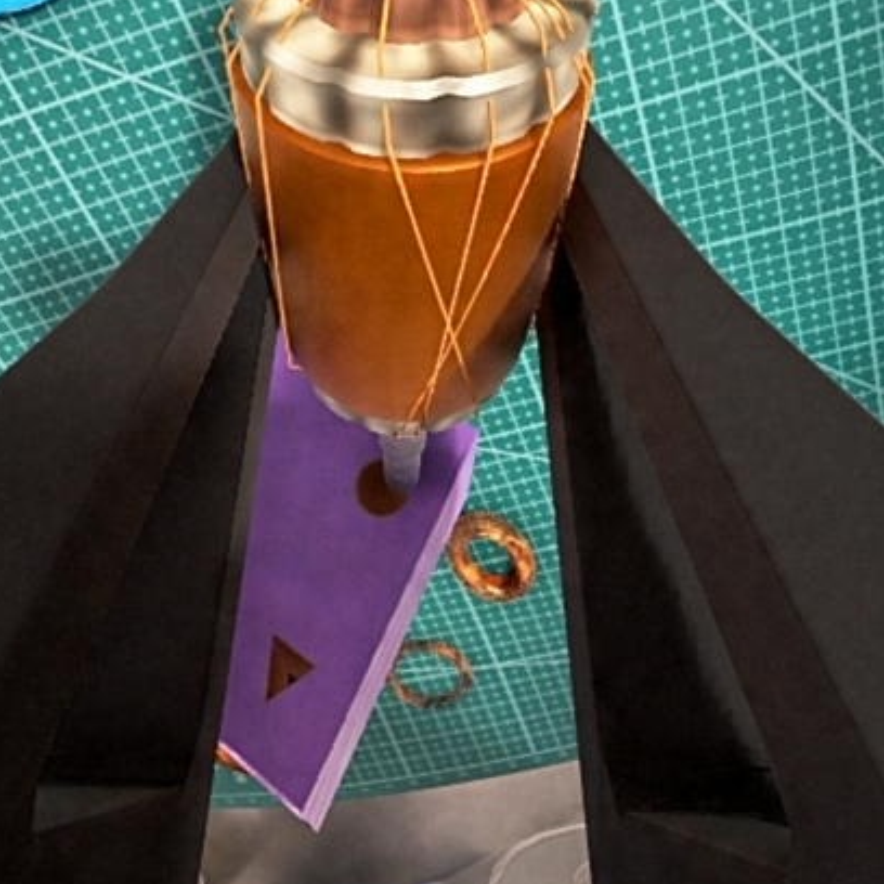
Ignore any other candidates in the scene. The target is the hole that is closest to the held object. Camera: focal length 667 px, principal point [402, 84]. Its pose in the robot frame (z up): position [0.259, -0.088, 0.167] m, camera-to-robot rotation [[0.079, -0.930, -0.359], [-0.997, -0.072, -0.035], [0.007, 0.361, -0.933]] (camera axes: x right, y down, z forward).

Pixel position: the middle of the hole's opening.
[381, 487]
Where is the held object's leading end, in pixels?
[401, 475]
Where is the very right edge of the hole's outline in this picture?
[406, 487]
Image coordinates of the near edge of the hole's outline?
[381, 515]
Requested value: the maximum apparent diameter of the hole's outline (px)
55 px
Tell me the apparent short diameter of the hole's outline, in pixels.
50 px
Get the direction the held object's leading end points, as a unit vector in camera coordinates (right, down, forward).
[-0.01, 0.77, 0.64]
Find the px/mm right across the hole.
5.4
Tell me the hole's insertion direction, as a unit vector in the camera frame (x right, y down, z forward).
[-0.02, 0.78, 0.63]
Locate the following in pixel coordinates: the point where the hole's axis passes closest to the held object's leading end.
[381, 485]
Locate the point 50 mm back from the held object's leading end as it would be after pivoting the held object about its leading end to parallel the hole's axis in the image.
[406, 330]
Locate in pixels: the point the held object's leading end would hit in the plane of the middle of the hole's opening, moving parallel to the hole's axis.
[401, 477]
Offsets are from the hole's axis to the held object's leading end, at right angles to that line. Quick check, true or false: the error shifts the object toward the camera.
False
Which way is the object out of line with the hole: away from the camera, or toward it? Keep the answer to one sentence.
It is out of line away from the camera.
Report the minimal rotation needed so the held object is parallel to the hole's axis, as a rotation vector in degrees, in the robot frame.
[0, 1, 0]
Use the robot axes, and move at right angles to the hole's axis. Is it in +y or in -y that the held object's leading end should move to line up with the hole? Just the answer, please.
+y
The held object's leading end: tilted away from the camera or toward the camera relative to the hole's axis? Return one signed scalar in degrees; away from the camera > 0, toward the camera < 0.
1
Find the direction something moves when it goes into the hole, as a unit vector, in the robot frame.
[-0.95, -0.06, -0.30]
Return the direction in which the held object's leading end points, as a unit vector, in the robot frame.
[-0.94, -0.07, -0.32]
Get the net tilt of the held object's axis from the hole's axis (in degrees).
1°
